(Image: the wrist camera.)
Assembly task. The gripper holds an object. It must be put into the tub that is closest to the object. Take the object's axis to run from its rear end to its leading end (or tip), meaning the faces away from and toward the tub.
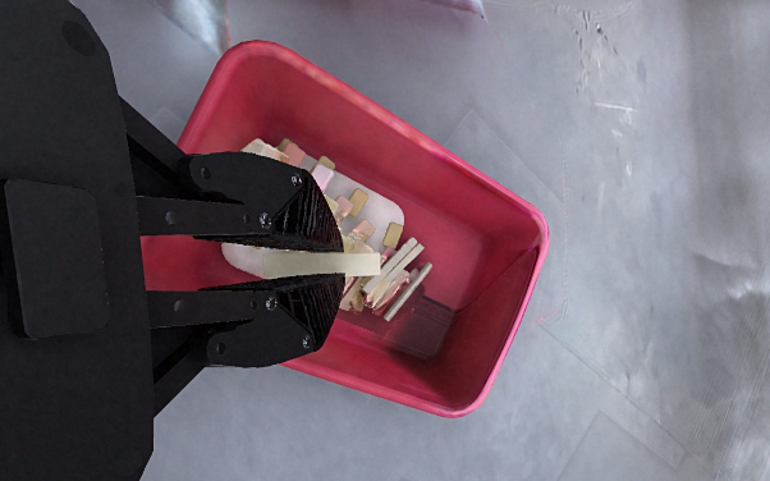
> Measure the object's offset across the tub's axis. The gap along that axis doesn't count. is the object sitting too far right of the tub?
no

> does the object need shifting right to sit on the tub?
yes

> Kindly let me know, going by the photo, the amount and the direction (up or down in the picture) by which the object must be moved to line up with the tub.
Up, 4.9 mm

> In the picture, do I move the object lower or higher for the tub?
Move it higher in the picture.
